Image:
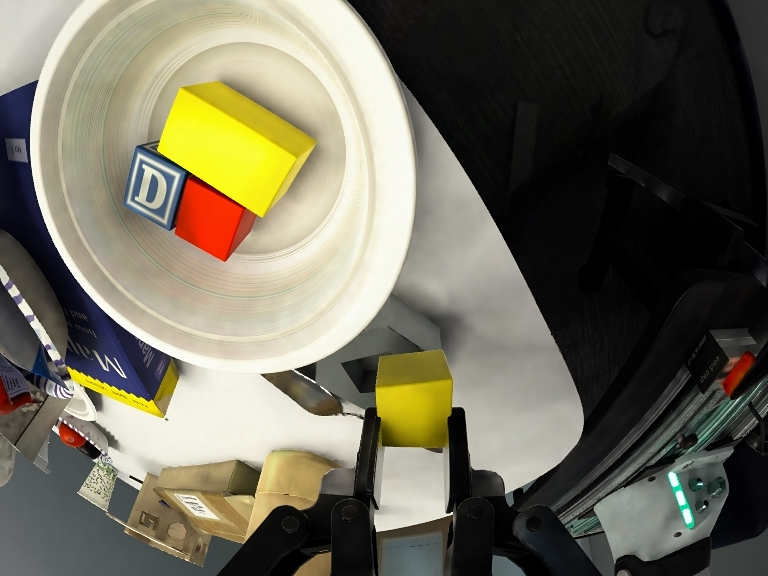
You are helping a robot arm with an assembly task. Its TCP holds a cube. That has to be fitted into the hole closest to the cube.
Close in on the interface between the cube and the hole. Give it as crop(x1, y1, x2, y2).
crop(290, 270, 570, 550)
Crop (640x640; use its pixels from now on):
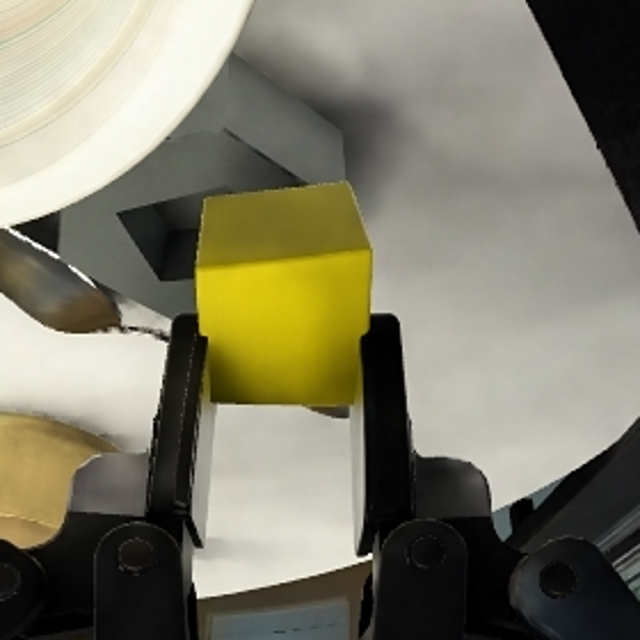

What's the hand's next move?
Swing the cube's rear end 25° away from the camera, pivoting on its leading end. Turn it 16° counterclockwise, as seen from its rear end. Move the cube 18.3 mm left and 24.3 mm away from the camera. Then slide it straight in.

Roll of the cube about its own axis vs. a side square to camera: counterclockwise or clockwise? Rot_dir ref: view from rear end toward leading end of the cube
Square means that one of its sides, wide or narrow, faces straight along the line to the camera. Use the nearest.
clockwise

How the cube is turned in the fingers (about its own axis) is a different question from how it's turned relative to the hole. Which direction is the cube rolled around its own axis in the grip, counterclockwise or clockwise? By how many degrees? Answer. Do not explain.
counterclockwise, 1°

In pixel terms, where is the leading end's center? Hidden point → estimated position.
(278, 256)

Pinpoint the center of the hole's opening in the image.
(193, 240)

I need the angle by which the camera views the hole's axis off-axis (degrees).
51°

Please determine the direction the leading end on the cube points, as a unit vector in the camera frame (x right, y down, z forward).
[0.04, -0.20, 0.98]

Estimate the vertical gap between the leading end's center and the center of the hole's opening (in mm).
22.2 mm

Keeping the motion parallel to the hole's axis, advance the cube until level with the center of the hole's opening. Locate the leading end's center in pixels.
(279, 175)

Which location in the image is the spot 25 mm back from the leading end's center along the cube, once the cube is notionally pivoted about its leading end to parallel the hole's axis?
(276, 367)

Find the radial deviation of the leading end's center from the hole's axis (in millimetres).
30.4 mm
